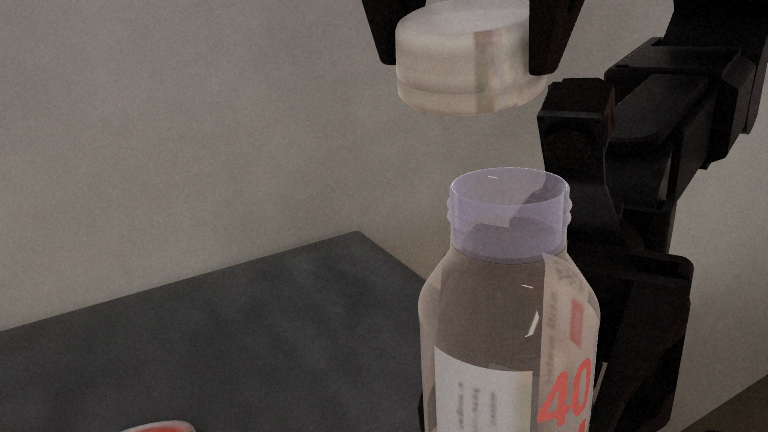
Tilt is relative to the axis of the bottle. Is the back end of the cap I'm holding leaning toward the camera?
Yes.
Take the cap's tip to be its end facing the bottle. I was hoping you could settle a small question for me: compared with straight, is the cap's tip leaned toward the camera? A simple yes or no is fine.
No
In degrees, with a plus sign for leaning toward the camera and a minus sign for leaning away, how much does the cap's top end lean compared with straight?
+13°
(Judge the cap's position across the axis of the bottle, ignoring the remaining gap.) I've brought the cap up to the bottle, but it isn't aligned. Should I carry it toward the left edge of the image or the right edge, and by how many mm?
The right edge, 10.9 mm
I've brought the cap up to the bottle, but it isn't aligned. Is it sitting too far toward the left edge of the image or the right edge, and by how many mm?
The left edge, 10.9 mm
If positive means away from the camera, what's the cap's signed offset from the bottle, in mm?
+3.7 mm
